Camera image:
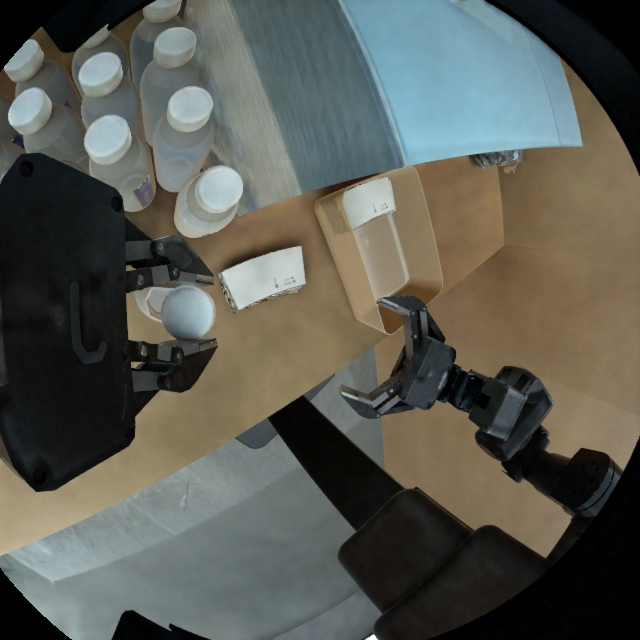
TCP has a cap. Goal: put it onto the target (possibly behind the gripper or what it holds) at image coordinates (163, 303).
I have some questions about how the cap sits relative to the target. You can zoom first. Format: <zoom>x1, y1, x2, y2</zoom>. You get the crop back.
<zoom>120, 220, 290, 390</zoom>
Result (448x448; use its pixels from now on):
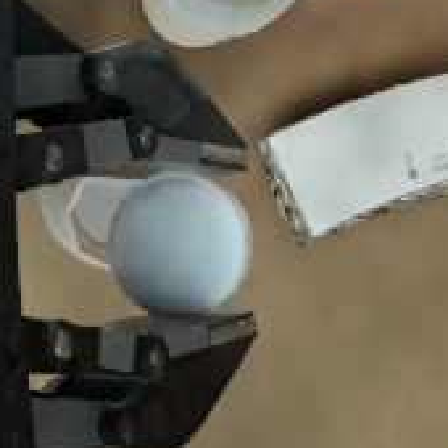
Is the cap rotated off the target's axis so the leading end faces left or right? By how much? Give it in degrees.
right, 10°
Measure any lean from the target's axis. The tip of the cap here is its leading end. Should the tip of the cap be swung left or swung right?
It should be swung left.
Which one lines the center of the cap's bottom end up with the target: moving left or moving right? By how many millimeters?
left, 17 mm
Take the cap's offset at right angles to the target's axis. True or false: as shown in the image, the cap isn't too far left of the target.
True
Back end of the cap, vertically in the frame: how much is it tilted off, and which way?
14°, up
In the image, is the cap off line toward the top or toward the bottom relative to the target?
Toward the bottom
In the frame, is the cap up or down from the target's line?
It's down from the line in the frame.
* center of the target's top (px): (115, 220)
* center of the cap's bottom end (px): (185, 244)
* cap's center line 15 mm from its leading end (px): (177, 245)
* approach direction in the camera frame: [-0.51, -0.24, 0.83]
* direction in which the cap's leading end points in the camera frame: [-0.33, -0.03, 0.94]
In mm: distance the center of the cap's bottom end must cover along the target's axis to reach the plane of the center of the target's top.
Hard to tell when looking along the axis: about 7 to 27 mm. A side view would help.
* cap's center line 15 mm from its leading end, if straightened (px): (191, 260)
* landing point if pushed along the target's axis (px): (180, 229)
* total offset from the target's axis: 18 mm
